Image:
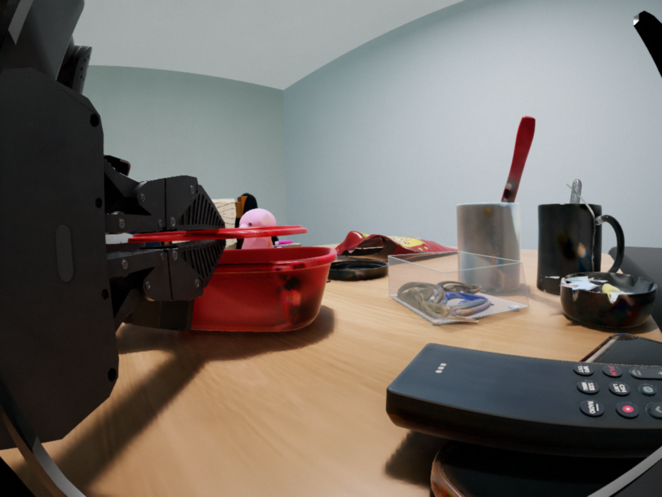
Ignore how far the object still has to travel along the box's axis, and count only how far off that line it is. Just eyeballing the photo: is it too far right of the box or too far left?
It's too far left.
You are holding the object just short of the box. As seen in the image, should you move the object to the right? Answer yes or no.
Yes
